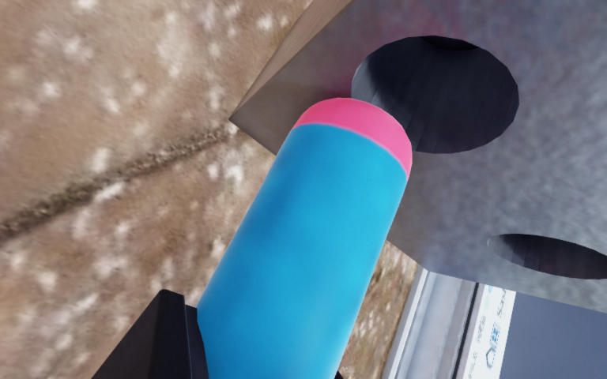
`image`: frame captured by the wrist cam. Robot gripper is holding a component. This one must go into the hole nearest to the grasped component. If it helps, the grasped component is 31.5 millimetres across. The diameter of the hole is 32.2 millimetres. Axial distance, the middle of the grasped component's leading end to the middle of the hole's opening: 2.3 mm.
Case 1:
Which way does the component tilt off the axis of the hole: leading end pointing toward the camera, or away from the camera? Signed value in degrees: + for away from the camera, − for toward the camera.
-1

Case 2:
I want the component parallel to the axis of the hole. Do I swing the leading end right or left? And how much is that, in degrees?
Right, 1°

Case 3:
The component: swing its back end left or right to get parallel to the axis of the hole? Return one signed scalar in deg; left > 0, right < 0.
+1

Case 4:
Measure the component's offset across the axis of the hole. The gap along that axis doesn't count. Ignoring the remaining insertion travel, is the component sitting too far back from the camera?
Yes.

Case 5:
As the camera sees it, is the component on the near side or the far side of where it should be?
the far side

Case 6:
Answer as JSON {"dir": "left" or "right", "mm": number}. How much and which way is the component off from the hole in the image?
{"dir": "left", "mm": 11.3}

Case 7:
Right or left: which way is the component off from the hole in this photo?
It's off to the left.

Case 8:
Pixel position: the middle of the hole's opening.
[422, 107]

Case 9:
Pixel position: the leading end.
[358, 131]

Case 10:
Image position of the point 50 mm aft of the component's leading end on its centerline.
[272, 321]

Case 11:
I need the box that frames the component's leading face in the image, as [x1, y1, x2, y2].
[311, 93, 411, 161]

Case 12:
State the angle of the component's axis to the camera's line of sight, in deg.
57°

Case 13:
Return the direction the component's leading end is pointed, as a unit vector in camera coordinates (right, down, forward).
[0.42, -0.86, 0.30]

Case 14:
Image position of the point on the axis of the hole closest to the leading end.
[419, 115]

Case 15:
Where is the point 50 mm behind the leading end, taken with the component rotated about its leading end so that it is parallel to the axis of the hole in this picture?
[268, 319]
